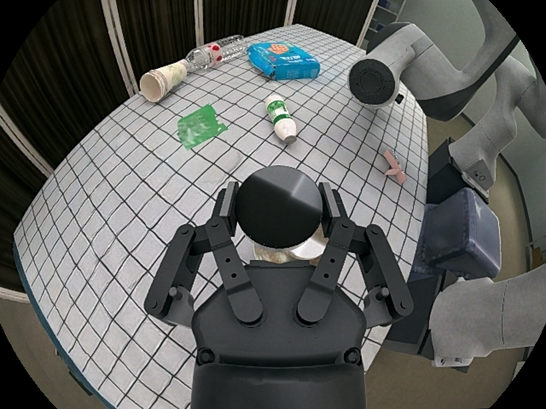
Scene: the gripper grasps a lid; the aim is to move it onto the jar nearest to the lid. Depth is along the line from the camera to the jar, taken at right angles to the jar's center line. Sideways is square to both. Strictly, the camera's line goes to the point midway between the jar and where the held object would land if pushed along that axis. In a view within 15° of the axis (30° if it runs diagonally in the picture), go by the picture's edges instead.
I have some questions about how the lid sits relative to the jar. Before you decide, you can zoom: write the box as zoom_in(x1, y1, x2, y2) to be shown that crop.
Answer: zoom_in(150, 120, 370, 340)
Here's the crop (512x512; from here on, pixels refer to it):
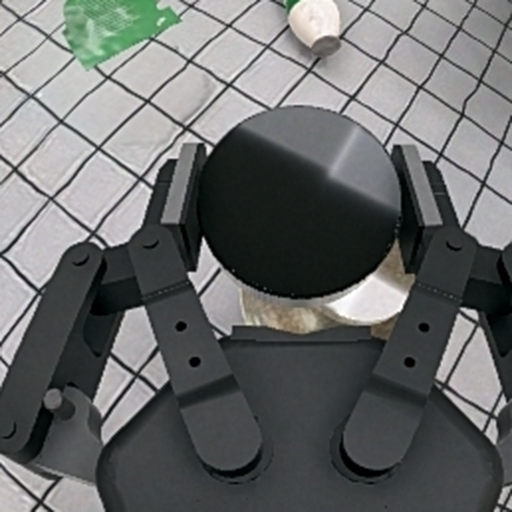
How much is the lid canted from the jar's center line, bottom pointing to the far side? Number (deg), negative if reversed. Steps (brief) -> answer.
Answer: Bottom at (299, 213)
10 mm back along its center line: (299, 202)
If it were straight, that would be at (303, 200)
The difference has a component of 3.6 px to the near side
At about 2.88 px/mm, that's 3.6 / 2.88 = 1.2 mm
Its upper end leans asin(1.2 / 10) = 7° that way, so its bottom points to the far side
Final answer: 7
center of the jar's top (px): (363, 257)
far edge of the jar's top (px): (391, 209)
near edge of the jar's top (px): (332, 311)
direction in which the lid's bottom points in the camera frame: [0.00, 0.37, 0.93]
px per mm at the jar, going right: 2.4
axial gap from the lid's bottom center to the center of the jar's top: 33.9 mm
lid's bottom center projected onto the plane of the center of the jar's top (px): (286, 247)
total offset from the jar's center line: 31.9 mm
